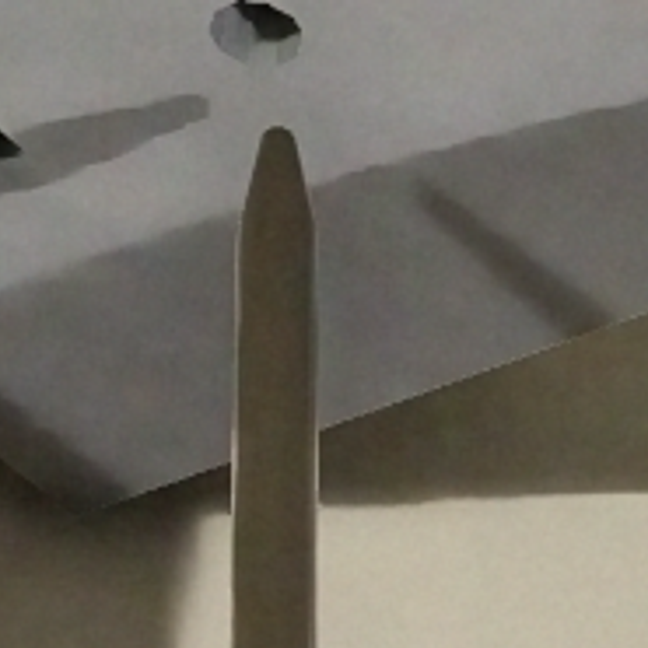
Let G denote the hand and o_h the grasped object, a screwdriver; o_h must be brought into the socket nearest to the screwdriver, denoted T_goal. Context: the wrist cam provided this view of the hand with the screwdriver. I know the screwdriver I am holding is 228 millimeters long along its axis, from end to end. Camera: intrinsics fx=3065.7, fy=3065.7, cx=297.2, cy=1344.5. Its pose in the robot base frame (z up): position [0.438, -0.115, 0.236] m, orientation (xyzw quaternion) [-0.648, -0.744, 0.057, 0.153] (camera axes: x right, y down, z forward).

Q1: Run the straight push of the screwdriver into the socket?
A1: Not yet. Swing the screwdriver's rear end 5 deg left and 11 deg to the far side, pivoting on its leading end. Move the screwdriver 2.5 mm left and 2.7 mm to the near side. Then push it straight in.

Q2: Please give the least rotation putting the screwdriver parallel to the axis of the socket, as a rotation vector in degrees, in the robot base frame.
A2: [0, 12, -5]

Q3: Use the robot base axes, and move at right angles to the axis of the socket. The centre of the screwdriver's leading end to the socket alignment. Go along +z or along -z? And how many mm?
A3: +z, 2.6 mm

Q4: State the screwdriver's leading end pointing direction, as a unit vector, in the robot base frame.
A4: [-0.98, -0.08, -0.20]

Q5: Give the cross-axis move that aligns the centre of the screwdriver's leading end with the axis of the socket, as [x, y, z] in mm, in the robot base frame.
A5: [0.0, -2.6, 2.6]

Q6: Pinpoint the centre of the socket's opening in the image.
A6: (256, 34)

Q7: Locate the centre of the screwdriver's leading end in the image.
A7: (278, 140)

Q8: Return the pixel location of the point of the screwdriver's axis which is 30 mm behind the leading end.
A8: (276, 467)

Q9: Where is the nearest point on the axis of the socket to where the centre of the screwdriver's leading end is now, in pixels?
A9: (246, 107)

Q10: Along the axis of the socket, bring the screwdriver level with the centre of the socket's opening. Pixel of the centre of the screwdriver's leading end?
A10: (288, 67)

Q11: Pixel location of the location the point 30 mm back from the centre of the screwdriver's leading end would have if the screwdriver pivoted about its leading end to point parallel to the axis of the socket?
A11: (224, 521)
